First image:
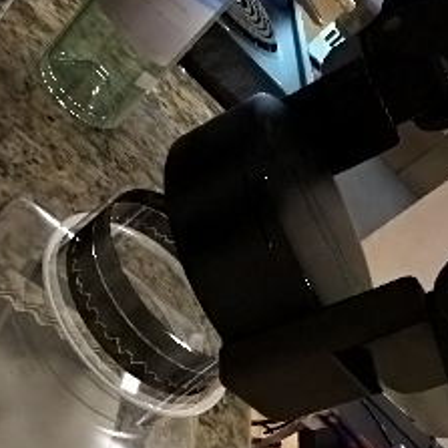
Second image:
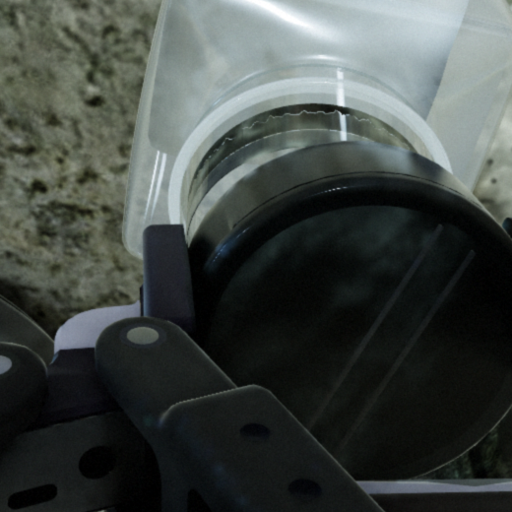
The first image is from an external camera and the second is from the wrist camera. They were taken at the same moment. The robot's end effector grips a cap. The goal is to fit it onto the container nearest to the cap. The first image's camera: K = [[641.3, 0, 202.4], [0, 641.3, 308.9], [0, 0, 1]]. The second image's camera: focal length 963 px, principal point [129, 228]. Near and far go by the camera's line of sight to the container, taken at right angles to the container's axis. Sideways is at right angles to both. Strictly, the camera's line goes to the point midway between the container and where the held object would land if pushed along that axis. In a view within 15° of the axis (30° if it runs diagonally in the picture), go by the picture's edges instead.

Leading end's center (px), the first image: [239, 256]
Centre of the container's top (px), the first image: [191, 271]
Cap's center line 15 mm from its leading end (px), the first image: [303, 228]
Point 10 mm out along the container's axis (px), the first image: [223, 246]
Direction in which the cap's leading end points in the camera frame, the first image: [-0.83, 0.34, 0.45]
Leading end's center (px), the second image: [338, 291]
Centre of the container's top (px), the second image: [310, 254]
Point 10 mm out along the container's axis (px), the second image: [311, 288]
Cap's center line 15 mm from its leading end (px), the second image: [355, 333]
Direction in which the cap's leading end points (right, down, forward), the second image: [0.02, -0.38, 0.92]
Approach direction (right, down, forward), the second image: [0.13, -0.56, 0.82]
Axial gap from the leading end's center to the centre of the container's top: 12.7 mm
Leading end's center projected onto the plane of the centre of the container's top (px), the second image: [334, 248]
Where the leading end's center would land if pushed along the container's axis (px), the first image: [198, 288]
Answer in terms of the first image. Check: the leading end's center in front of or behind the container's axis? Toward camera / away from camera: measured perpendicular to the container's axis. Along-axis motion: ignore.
In front
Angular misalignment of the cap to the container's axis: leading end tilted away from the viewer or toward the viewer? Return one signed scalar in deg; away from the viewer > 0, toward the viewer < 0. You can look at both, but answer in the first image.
-2.2
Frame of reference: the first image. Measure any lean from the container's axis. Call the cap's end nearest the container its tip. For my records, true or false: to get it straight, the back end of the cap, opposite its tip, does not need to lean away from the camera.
True
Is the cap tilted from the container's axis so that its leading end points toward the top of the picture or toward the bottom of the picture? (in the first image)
Up
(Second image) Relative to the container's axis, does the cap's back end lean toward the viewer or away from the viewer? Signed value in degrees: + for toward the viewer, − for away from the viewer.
+11.3
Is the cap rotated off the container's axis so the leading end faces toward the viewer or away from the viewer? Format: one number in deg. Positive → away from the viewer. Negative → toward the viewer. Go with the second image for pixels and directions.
+11.3
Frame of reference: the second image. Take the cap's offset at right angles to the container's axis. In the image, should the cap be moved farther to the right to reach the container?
No
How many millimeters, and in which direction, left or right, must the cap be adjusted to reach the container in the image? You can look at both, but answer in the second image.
4.5 mm, left
